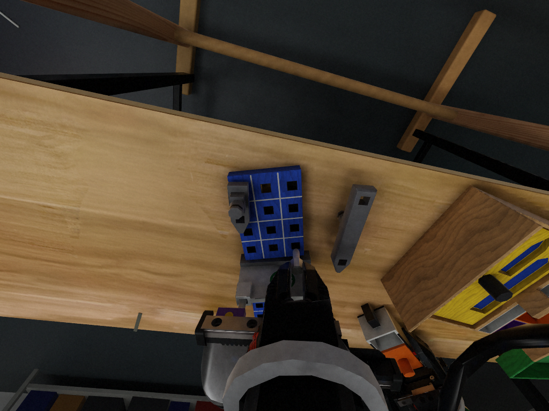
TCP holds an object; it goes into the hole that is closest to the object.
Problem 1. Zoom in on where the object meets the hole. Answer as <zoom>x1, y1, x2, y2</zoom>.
<zoom>250, 200, 350, 300</zoom>
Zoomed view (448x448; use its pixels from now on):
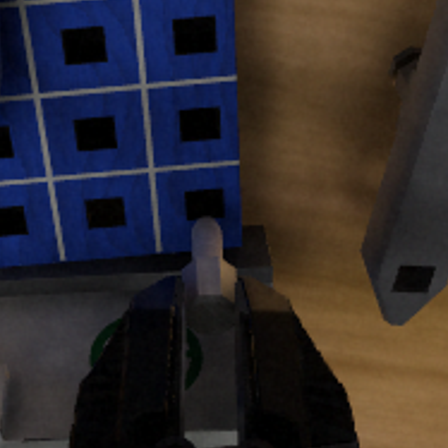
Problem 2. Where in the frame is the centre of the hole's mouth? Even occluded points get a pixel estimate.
(204, 204)
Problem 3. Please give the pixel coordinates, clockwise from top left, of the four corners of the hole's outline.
(186, 192), (222, 189), (223, 216), (187, 219)
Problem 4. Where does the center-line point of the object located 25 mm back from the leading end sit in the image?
(210, 310)
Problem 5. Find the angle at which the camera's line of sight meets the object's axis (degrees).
43°
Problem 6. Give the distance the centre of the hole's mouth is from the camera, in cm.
22.4 cm
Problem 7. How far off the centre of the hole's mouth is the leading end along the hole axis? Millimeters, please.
3 mm
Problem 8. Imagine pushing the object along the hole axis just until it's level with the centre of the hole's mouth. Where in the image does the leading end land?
(204, 212)
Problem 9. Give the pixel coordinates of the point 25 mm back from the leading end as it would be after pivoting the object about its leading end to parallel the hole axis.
(219, 309)
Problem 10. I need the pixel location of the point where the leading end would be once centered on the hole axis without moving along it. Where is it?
(206, 213)
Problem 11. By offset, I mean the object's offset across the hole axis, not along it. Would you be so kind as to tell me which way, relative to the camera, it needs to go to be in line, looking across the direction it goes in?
Toward the camera
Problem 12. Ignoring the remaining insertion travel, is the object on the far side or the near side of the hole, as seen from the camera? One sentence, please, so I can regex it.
It is on the far side.
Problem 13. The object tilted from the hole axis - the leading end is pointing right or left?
Right
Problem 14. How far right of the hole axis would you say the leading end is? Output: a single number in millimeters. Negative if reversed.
0
